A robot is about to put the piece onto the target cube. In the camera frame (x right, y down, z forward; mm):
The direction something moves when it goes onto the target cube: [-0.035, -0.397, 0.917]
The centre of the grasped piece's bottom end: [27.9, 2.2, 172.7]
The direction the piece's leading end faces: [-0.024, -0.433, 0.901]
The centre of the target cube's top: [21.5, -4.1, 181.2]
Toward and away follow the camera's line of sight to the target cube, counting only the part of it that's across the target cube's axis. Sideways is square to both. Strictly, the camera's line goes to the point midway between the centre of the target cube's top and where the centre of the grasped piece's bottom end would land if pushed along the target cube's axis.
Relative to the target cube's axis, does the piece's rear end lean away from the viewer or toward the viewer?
Away
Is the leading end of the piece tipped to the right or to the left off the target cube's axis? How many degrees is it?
Right, 1°
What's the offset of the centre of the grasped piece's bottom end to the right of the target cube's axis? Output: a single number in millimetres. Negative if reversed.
4.5
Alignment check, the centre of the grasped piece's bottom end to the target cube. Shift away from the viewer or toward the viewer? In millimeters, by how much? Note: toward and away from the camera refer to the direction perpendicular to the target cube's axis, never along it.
Toward, 4.5 mm
